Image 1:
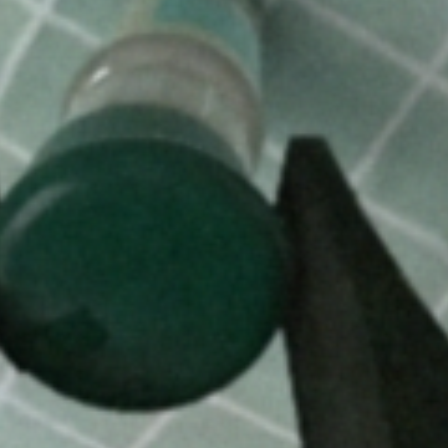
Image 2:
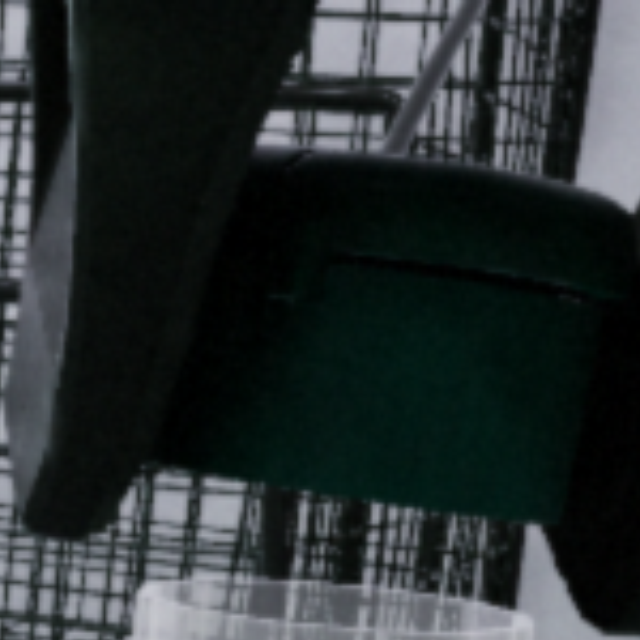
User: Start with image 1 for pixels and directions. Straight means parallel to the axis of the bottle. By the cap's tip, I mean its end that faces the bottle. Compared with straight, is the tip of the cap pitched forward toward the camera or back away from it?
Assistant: The tip is pitched back away from the camera.
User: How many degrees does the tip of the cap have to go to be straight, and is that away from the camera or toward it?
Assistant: 2°, toward the camera
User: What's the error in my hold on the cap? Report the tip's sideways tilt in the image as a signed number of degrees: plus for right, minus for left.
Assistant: -5°
